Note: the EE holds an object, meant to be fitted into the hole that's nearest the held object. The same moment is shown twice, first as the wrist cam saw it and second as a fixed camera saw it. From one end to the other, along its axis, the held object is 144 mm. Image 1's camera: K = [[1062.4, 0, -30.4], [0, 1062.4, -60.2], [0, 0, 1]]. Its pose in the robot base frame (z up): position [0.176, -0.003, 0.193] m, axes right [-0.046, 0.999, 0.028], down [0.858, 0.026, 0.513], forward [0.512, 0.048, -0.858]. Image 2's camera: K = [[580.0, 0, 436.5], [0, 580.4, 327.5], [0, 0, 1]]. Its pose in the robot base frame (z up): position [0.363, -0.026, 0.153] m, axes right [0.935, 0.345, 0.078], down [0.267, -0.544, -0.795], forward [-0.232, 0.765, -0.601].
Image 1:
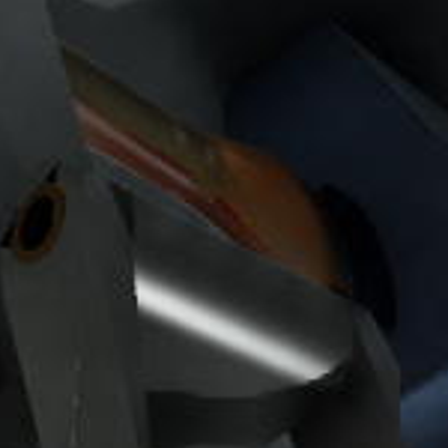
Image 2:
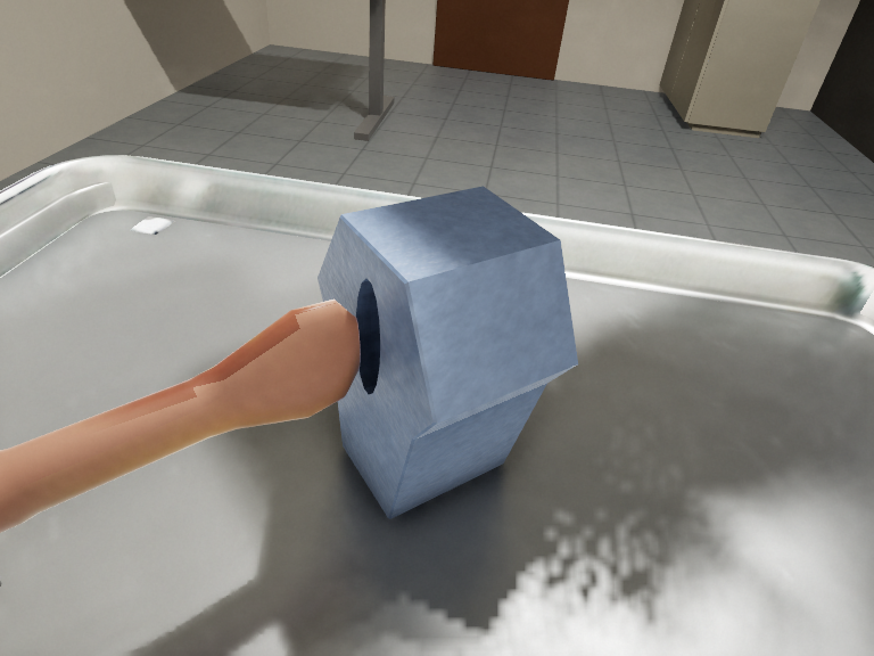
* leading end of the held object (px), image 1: (338, 254)
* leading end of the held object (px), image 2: (357, 344)

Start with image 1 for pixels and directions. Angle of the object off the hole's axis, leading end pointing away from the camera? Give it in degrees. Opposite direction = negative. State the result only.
-4
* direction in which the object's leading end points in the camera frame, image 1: [0.81, 0.51, 0.28]
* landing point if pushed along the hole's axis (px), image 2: (368, 340)
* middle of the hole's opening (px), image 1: (350, 260)

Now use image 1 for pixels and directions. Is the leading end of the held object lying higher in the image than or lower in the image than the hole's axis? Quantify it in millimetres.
0.4 mm lower
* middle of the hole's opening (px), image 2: (367, 340)
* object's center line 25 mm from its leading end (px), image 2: (257, 385)
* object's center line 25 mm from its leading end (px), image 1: (230, 189)
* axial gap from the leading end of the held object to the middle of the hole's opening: 3.0 mm
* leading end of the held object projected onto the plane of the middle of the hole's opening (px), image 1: (349, 262)
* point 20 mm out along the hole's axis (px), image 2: (288, 365)
